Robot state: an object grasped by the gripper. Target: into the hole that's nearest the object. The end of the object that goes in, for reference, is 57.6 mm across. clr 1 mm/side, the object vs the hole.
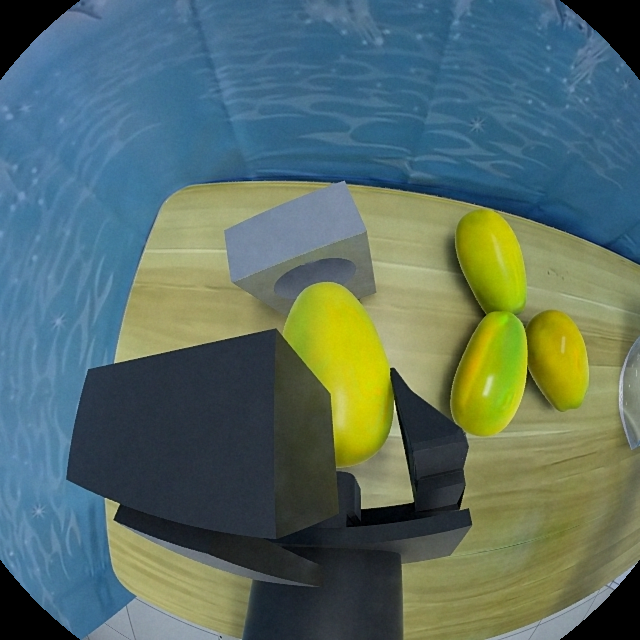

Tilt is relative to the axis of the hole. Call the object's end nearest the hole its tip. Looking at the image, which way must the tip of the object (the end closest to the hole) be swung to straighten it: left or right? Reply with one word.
left
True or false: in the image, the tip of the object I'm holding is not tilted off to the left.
True
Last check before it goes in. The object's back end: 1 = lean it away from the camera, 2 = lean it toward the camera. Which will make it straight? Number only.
1
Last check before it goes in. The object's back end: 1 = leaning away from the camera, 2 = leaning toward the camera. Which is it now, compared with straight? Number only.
2
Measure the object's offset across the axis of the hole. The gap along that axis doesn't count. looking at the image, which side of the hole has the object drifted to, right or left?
right
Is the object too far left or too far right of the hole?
right
